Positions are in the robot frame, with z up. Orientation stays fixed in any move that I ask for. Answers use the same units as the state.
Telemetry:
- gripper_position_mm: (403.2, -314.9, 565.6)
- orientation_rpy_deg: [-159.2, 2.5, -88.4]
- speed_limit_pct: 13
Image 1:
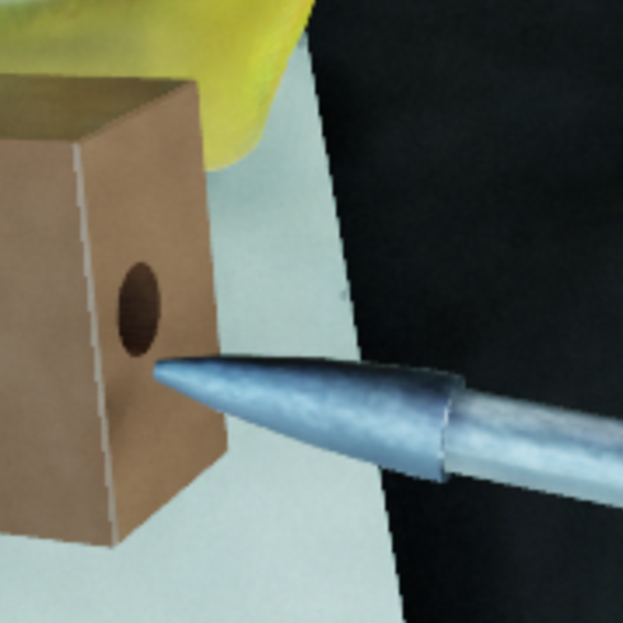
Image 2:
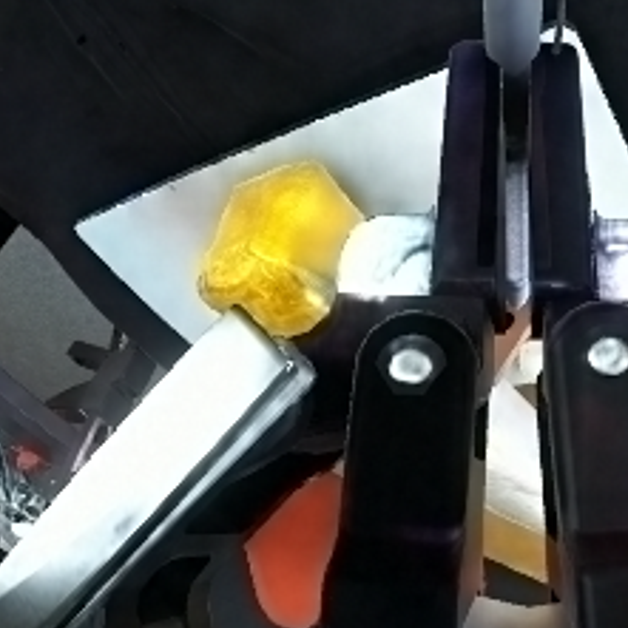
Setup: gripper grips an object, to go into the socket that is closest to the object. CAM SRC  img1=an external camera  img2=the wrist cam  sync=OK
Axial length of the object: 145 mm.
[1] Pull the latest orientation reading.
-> [-159.2, 2.5, -88.4]
